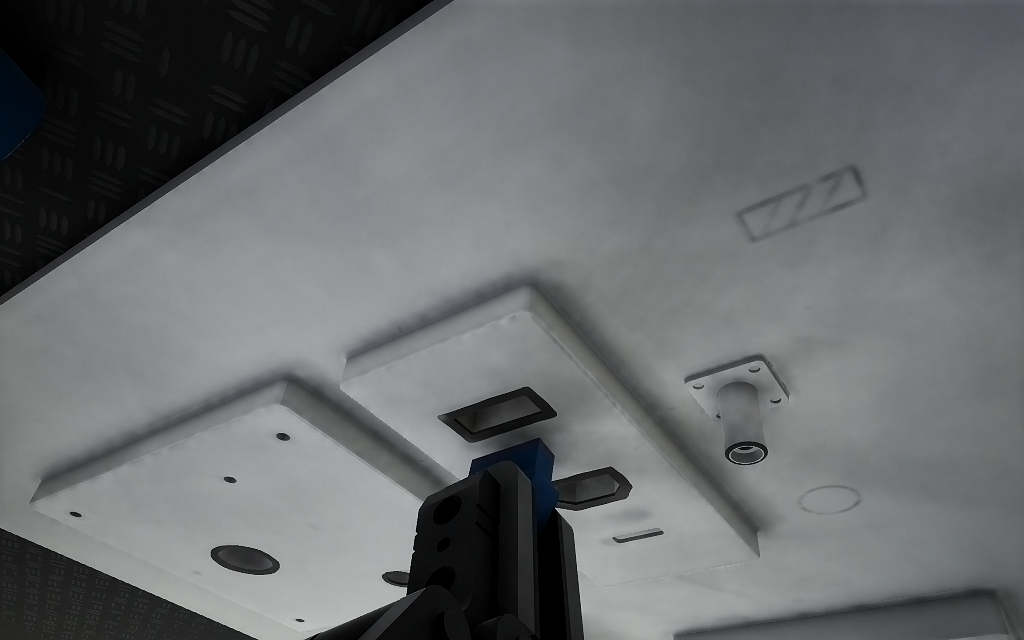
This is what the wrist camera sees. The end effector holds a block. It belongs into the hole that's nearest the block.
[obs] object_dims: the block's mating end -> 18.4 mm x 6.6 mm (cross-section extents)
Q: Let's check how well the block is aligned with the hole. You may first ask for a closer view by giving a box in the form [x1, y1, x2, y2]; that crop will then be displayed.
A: [400, 350, 590, 540]
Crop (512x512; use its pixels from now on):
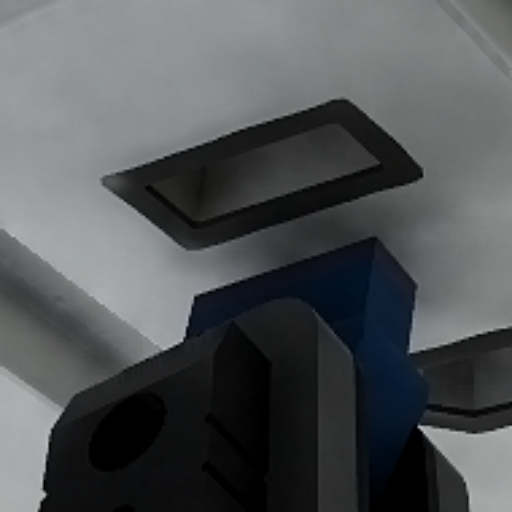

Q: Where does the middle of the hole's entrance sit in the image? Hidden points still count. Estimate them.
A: [263, 178]

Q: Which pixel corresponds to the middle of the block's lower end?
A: [303, 290]

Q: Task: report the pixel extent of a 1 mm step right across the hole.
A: 12.3

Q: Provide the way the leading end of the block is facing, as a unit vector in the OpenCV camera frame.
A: [0.14, -0.63, 0.76]

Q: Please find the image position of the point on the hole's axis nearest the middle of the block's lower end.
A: [258, 222]

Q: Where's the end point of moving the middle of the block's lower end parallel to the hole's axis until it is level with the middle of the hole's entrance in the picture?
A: [307, 247]

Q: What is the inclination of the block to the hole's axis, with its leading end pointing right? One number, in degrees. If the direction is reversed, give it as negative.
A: +4

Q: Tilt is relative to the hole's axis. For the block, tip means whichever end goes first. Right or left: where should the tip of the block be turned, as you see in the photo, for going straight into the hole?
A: left

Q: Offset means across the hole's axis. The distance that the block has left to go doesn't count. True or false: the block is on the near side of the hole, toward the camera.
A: False

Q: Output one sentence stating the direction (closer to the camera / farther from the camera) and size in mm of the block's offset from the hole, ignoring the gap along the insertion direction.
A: The block is 9.7 mm farther from the camera.

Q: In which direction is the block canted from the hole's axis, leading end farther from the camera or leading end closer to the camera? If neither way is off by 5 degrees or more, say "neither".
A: Farther

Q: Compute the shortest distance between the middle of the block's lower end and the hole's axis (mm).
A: 10.6
